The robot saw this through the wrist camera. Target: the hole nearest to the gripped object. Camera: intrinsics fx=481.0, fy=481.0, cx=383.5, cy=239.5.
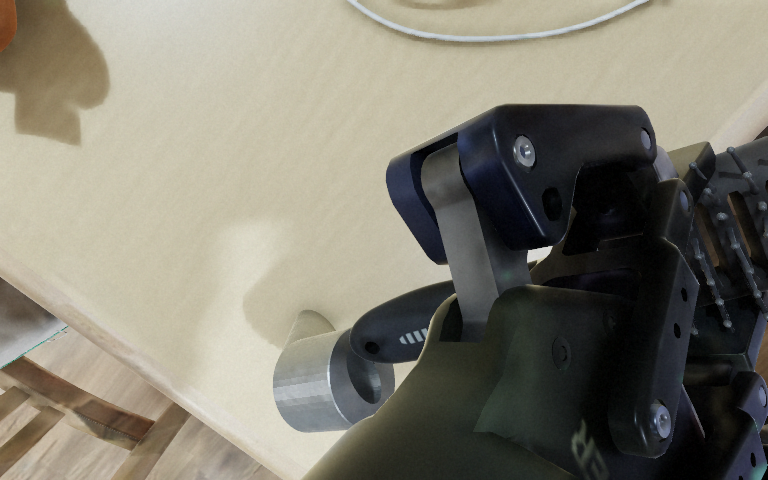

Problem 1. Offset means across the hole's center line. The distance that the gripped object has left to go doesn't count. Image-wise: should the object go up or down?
Down
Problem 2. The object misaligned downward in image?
No
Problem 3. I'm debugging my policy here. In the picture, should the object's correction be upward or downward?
Downward
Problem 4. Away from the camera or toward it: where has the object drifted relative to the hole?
Toward it
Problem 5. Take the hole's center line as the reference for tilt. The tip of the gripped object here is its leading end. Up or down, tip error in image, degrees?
Down 5.2°
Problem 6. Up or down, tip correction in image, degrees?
Up 5.2°
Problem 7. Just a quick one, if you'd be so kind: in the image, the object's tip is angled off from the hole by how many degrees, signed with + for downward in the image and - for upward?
+5.2°
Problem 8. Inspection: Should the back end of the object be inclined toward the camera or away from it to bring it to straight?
The back end should be inclined 7.8° toward the camera.
